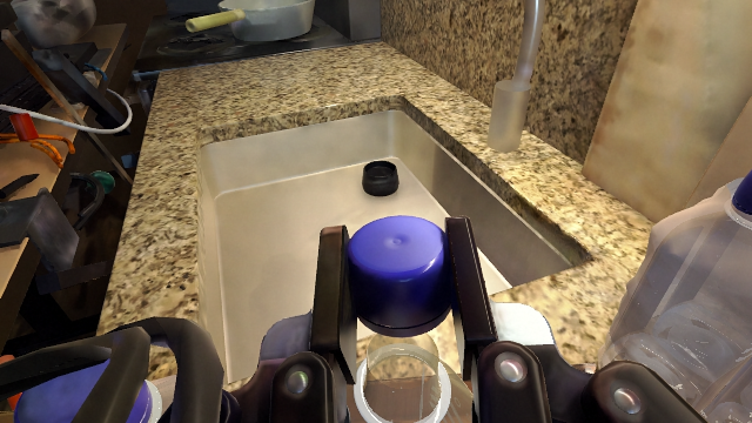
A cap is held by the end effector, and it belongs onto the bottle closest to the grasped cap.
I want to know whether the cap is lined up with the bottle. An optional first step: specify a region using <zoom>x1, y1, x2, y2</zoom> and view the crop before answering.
<zoom>250, 150, 520, 420</zoom>
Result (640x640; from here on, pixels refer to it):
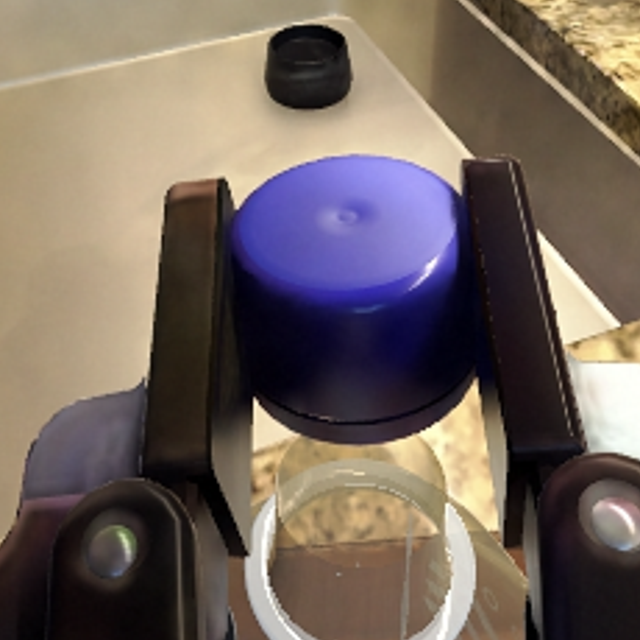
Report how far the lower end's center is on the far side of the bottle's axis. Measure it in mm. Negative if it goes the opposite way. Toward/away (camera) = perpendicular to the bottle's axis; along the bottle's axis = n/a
5.7
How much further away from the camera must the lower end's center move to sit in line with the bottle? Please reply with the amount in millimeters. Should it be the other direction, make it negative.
-5.7
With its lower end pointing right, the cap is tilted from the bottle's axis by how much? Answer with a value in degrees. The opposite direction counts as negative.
4
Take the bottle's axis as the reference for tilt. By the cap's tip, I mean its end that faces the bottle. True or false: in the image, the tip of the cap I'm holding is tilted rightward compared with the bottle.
True
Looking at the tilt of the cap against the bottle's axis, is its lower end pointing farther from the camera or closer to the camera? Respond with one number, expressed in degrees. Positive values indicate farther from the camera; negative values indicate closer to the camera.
-4
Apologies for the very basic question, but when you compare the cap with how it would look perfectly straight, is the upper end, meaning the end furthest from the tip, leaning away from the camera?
Yes
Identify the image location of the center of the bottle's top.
[360, 484]
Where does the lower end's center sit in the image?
[360, 354]
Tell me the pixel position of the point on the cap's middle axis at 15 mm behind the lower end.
[351, 262]
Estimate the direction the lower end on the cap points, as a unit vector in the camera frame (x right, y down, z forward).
[0.10, 0.84, 0.54]
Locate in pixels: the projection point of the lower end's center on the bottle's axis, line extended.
[360, 391]
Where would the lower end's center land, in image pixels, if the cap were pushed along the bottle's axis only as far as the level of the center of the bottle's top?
[360, 447]
